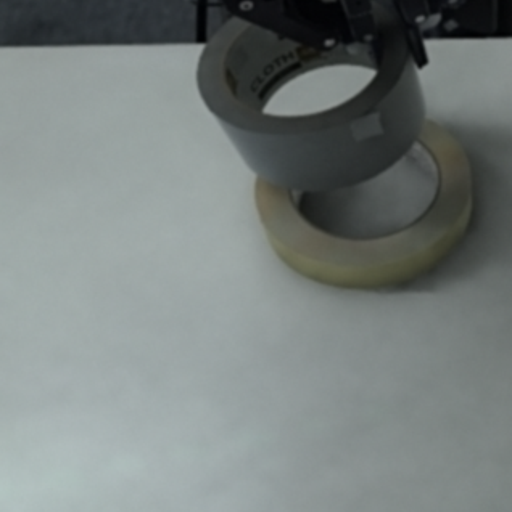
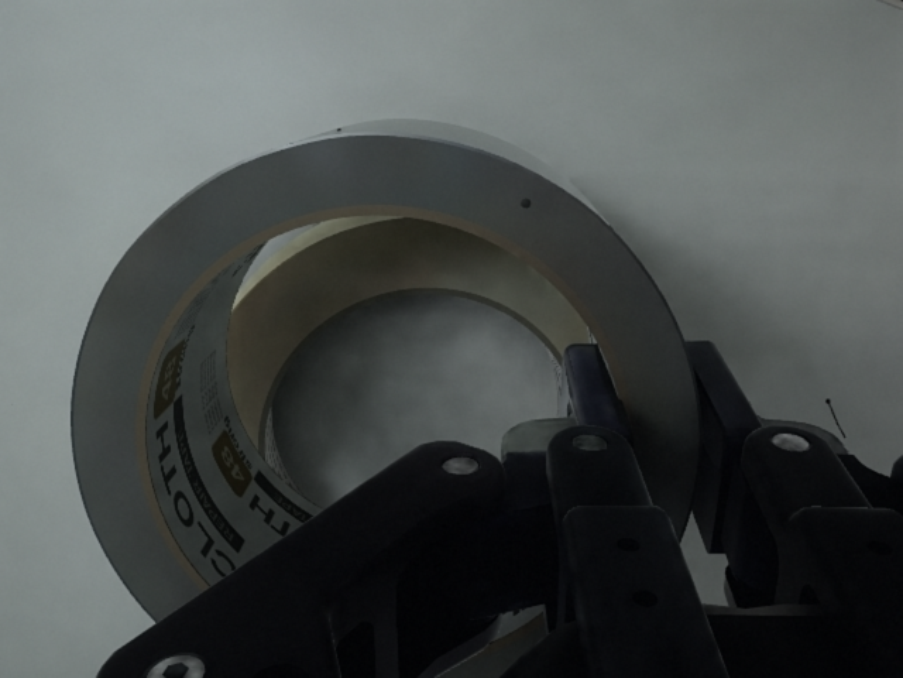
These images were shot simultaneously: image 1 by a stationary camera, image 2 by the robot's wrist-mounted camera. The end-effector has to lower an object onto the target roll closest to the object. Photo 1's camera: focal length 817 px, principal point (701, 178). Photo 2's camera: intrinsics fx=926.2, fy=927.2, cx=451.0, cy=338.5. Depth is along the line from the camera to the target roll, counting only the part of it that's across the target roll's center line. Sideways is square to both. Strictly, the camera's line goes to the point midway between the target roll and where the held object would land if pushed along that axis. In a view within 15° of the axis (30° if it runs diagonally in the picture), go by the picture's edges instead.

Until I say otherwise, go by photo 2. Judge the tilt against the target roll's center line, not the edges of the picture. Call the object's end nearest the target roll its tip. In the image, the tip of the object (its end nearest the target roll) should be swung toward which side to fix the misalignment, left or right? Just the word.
left
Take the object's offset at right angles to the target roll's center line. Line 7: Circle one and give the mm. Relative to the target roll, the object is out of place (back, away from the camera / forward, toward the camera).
Forward, toward the camera, 31 mm
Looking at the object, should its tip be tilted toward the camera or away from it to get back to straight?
toward
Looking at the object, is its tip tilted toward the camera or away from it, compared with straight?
away
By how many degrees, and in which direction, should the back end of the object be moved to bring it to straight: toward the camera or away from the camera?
3°, away from the camera
